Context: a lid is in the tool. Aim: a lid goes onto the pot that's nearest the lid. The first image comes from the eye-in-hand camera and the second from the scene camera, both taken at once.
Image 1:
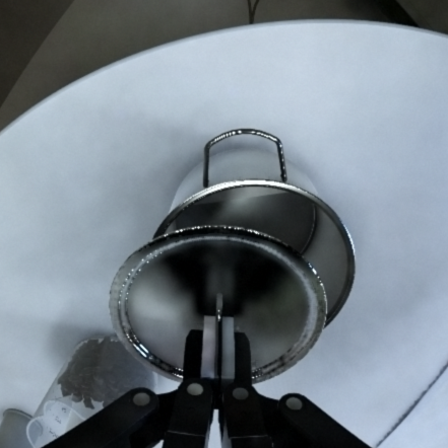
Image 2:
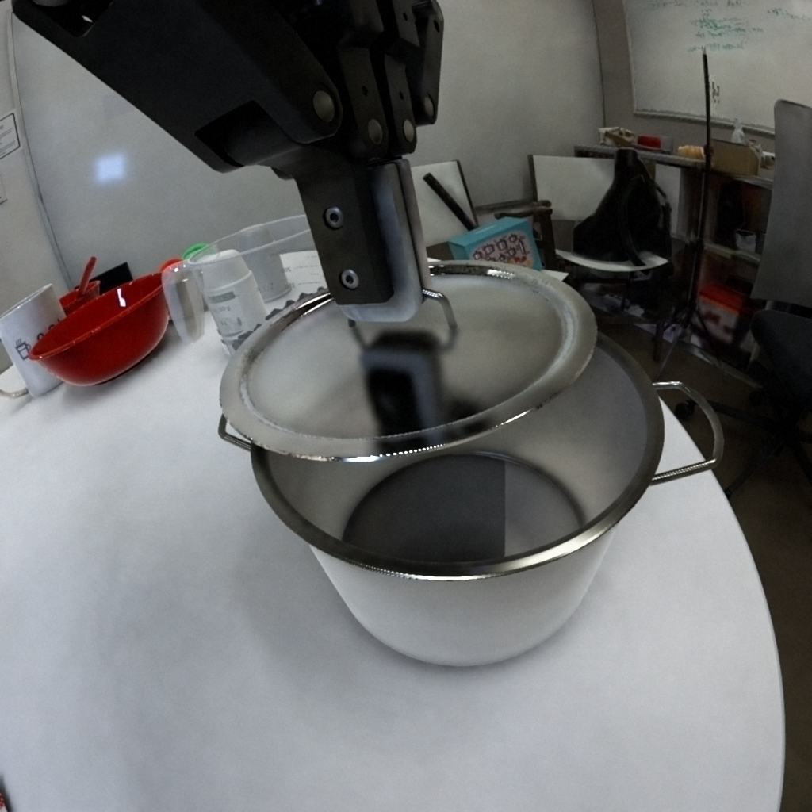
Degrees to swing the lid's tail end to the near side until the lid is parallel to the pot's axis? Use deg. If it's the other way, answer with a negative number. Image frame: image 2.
1

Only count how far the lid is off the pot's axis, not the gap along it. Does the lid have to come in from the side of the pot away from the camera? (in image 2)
Yes

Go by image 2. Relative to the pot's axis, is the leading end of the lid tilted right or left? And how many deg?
right, 3 deg

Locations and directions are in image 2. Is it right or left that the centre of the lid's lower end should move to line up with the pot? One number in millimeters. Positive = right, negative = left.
11.0

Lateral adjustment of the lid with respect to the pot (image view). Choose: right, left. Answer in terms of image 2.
Right
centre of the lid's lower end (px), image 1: [217, 316]
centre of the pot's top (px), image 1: [251, 280]
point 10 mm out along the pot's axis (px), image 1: [252, 293]
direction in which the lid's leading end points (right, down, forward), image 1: [-0.02, -0.36, 0.93]
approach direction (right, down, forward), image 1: [-0.02, -0.31, 0.95]
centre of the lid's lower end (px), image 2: [401, 332]
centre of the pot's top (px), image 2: [453, 384]
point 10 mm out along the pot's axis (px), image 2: [449, 347]
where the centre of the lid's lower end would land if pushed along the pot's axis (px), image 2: [403, 347]
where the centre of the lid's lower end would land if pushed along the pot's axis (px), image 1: [217, 310]

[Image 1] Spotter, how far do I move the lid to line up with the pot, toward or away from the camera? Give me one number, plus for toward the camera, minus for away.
+16.8 mm

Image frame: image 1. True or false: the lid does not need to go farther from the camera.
True
